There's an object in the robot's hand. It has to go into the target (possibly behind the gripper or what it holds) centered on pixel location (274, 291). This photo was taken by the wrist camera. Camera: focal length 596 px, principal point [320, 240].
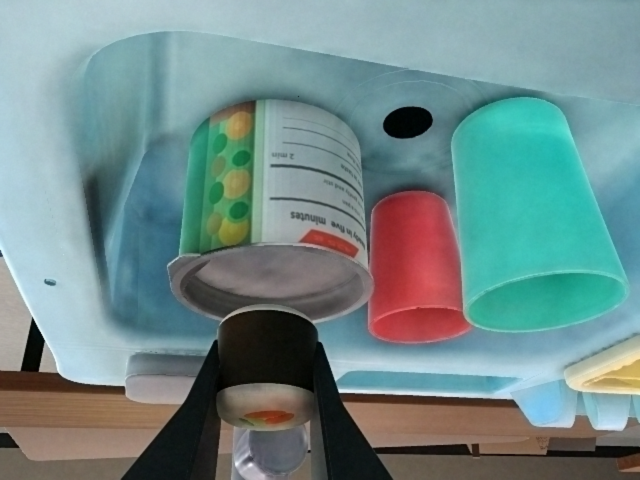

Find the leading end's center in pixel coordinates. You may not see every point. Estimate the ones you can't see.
[268, 322]
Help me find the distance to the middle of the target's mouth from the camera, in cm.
19.9 cm
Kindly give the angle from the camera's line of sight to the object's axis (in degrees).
65
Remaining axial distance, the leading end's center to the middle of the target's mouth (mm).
9.0 mm
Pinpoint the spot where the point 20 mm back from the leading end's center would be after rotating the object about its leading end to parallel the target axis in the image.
[267, 381]
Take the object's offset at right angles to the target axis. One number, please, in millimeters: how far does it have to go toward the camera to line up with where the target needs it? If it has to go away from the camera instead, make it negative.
+4.5 mm
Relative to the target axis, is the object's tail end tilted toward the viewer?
Yes
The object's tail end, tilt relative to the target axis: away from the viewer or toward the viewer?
Toward
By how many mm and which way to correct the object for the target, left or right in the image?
1.7 mm right
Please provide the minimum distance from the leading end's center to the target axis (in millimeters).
4.8
